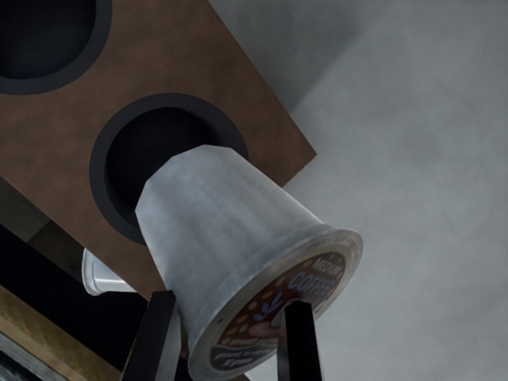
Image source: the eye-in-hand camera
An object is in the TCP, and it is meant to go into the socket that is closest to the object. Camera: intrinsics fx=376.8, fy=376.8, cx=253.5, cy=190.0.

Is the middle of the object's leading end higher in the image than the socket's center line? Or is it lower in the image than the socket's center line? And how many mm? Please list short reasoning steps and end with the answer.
Leading end at (193, 195), socket at (175, 174)
Gap along the axis ≈ 18.2 mm
Pushed straight in, it lands at (183, 183)
Its miss has a component of 9.6 px toward the bottom of the picture
Scale that way ≈ 2.83 px/mm
Offset = 9.6 / 2.83 = 3.4 mm
=> 3.4 mm lower
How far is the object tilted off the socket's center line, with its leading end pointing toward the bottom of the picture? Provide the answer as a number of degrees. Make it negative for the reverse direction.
-27
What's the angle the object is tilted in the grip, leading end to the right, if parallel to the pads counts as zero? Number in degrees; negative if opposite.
-37
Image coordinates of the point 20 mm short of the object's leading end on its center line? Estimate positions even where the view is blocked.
(227, 238)
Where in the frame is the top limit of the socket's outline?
(171, 106)
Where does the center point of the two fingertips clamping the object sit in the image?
(231, 322)
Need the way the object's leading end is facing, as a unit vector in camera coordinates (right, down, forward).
[-0.57, -0.60, 0.57]
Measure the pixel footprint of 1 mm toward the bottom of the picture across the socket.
2.9
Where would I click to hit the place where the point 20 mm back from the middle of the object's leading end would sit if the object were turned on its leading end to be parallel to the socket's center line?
(208, 212)
